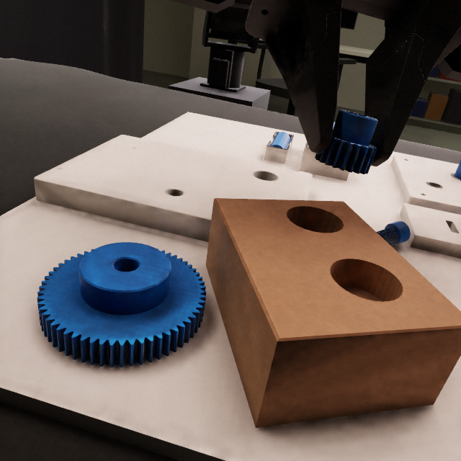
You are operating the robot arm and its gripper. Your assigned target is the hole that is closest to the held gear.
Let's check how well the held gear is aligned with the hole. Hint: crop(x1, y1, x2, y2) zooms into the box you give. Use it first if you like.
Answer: crop(210, 60, 410, 260)
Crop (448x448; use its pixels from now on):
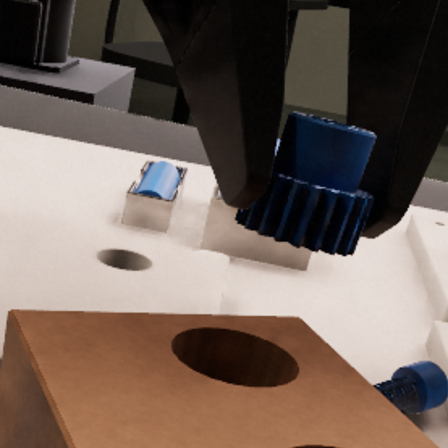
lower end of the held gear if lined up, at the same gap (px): (265, 237)
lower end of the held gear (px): (293, 236)
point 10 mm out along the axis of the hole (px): (247, 308)
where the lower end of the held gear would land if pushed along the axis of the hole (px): (261, 352)
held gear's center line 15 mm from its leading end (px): (322, 154)
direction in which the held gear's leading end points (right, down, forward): [-0.23, 0.90, 0.37]
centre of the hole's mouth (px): (234, 355)

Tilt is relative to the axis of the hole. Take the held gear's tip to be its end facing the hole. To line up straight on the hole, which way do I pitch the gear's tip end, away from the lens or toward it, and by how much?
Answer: Away from the lens, 7°
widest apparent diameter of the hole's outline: 130 px
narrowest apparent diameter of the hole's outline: 53 px
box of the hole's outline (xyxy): [171, 327, 299, 387]
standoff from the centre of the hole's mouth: 24 mm

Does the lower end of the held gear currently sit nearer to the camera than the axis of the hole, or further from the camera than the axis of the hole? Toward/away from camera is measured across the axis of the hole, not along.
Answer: further

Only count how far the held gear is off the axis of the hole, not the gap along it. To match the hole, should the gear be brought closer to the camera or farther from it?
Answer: Closer

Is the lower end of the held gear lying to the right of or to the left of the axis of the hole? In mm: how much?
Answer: 5 mm right

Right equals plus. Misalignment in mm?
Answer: 5 mm
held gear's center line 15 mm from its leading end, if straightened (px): (316, 154)
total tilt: 8 degrees
